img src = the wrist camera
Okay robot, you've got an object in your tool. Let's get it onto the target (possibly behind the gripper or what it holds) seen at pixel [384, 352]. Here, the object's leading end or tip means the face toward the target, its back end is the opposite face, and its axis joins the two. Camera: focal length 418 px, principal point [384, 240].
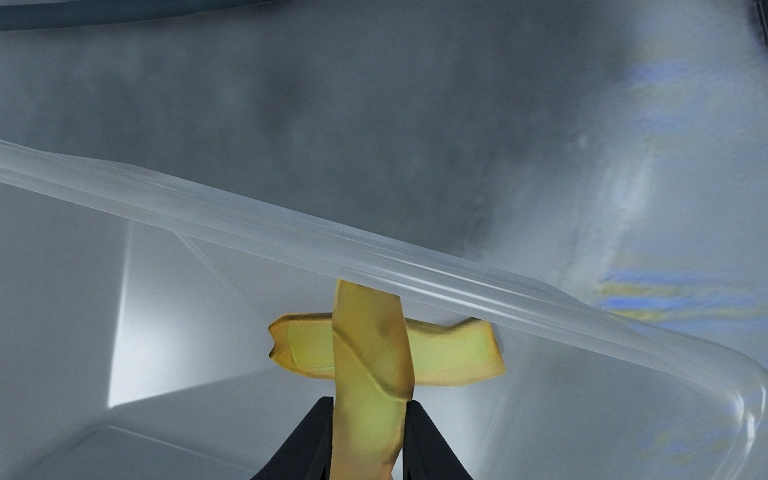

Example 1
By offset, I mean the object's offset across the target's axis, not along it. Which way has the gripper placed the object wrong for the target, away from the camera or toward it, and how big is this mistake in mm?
Toward the camera, 2 mm.
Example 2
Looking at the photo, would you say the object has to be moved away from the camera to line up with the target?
Yes
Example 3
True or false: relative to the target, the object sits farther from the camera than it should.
False
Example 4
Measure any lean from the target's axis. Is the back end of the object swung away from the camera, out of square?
Yes
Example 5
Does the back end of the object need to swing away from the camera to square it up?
No
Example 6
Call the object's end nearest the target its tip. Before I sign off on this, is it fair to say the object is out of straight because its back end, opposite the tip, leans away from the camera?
Yes
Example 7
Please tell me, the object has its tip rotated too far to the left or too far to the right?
Too far to the left.
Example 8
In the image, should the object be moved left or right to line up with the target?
Right
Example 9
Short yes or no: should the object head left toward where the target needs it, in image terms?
No
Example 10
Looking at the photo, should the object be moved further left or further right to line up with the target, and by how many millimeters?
Further right, 1 mm
